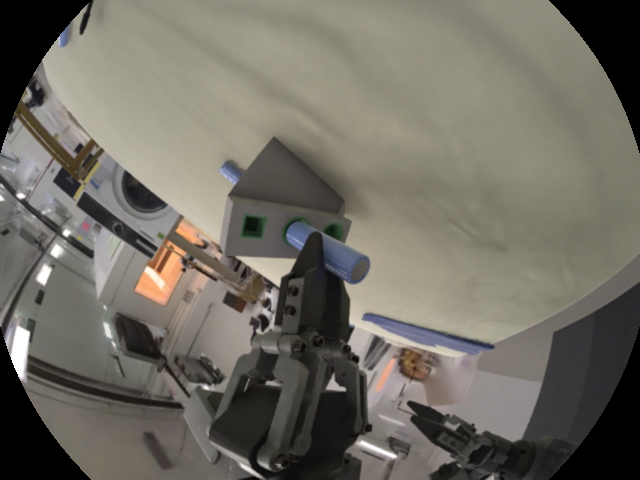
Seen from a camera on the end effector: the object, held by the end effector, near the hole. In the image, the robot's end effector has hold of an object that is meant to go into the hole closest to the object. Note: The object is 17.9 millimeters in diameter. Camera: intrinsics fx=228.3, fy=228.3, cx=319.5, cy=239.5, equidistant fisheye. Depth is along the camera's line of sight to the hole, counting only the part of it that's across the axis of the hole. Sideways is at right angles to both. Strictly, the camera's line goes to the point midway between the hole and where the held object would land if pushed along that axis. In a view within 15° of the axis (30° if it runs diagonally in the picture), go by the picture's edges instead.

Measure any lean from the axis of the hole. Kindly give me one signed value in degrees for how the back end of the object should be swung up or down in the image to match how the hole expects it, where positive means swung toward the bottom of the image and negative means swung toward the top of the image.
+5°

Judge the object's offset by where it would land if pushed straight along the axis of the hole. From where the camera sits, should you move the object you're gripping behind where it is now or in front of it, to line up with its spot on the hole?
Behind

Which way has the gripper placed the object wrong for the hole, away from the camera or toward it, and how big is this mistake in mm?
Toward the camera, 4 mm.

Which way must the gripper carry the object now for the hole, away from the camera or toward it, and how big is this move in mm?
Away from the camera, 4 mm.

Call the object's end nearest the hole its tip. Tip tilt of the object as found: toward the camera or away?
As found, the tip is tilted 3° toward the camera.
